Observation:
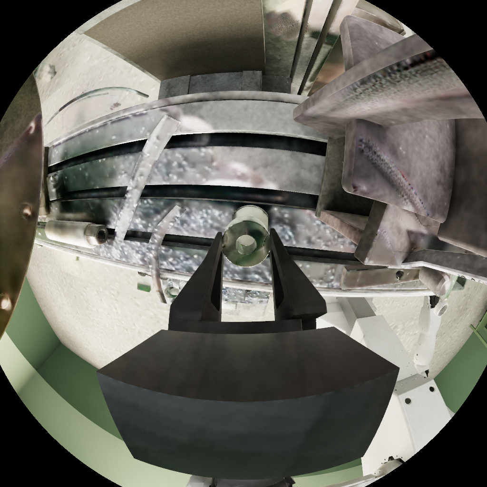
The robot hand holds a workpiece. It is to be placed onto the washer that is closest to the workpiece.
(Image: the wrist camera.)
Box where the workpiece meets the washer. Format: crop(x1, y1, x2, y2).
crop(200, 190, 300, 290)
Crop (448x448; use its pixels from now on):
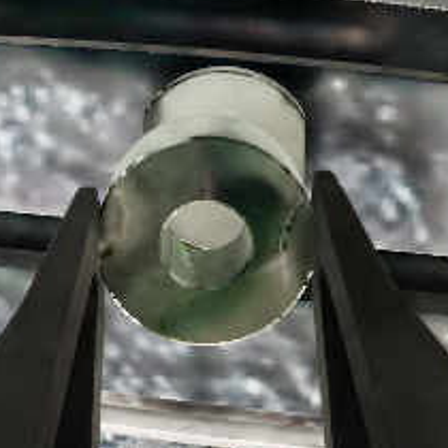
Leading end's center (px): (206, 211)
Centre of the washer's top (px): (223, 164)
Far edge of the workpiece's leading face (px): (178, 299)
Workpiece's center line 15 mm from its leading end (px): (206, 235)
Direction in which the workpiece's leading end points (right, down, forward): [0.02, -0.33, 0.94]
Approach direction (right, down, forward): [0.12, -0.36, 0.93]
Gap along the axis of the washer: 37 mm
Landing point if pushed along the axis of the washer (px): (222, 162)

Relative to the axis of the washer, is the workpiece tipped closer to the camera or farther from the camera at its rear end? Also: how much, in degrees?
3° closer

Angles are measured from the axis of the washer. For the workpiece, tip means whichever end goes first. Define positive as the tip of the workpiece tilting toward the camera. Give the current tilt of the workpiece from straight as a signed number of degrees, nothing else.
-3

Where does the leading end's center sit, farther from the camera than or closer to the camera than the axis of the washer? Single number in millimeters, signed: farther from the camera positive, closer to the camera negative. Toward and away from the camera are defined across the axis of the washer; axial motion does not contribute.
0

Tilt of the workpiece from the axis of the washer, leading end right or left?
Left

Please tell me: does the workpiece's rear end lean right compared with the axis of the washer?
Yes
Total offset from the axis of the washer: 0 mm
